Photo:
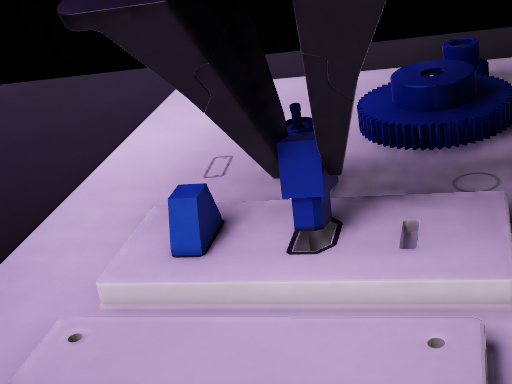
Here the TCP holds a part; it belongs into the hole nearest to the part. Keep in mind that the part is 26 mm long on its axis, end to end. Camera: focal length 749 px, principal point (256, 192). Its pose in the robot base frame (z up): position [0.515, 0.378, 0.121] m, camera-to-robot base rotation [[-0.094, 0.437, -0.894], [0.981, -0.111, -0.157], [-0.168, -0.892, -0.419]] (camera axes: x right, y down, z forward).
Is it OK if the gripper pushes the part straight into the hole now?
Not yet. Tilt the part's top 3° left and 15° toward the camera, pivoting on its bottom. Then guide it straight in.
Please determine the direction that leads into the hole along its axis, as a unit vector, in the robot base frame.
[0.00, 0.00, -1.00]
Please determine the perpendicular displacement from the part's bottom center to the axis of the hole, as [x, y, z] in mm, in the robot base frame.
[0.2, 0.0, 0.0]
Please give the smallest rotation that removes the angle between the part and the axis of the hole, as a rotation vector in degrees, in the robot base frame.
[2, 15, 0]
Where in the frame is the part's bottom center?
(314, 224)
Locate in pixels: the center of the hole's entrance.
(316, 234)
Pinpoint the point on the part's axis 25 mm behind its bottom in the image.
(306, 139)
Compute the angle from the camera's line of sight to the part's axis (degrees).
77°
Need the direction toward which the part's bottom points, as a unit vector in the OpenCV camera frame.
[0.11, 0.98, 0.18]
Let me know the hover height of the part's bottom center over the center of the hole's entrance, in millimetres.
3.4 mm
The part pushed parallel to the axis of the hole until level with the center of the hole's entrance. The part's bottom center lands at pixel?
(316, 234)
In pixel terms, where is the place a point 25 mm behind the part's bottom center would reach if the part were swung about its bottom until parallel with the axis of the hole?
(302, 145)
